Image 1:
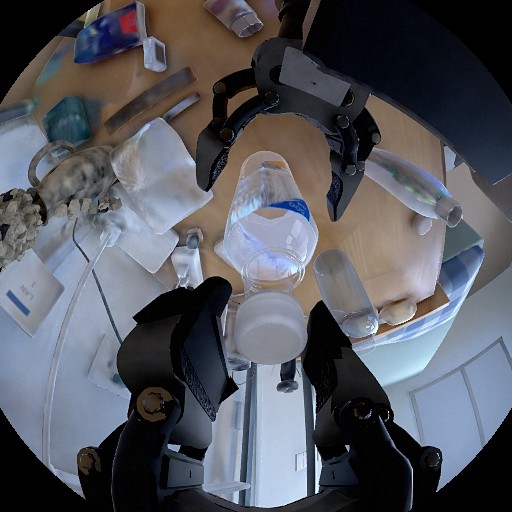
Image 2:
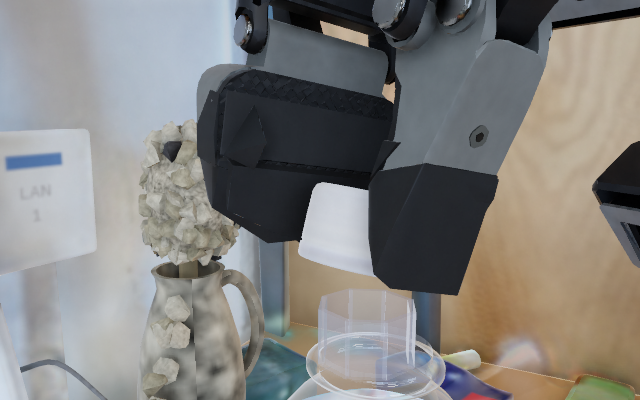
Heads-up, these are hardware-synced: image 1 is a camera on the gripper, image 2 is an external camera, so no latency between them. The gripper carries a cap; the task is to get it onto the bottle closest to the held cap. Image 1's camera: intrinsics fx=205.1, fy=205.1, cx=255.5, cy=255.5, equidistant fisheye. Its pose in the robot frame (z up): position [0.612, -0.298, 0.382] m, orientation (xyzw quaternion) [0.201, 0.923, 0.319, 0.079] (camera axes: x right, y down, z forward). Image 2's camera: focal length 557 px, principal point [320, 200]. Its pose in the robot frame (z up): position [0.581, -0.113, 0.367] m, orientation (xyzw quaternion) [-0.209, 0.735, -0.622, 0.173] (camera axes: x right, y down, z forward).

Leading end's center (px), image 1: [269, 316]
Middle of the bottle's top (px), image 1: [269, 296]
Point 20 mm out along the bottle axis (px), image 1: [270, 332]
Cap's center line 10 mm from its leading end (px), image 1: [270, 332]
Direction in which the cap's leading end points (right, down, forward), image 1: [0.04, -0.40, 0.91]
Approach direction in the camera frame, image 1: [0.02, -0.62, 0.78]
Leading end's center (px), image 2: [359, 266]
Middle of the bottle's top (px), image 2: [366, 304]
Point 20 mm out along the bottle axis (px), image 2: [368, 223]
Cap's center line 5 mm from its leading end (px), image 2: [364, 245]
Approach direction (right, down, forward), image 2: [-0.01, 0.99, 0.17]
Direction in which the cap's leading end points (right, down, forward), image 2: [-0.21, 0.98, 0.01]
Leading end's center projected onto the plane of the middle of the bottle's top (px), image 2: [358, 306]
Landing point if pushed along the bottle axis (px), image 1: [269, 299]
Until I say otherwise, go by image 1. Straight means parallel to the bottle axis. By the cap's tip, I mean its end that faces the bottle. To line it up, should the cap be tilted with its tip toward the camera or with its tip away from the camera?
Tilt it 14.7° with its tip toward the camera.
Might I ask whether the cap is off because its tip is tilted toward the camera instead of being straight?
No
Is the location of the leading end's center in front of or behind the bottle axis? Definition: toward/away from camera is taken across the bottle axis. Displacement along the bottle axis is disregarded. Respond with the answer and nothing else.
Behind
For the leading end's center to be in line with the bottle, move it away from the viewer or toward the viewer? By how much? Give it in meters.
0.003 m toward
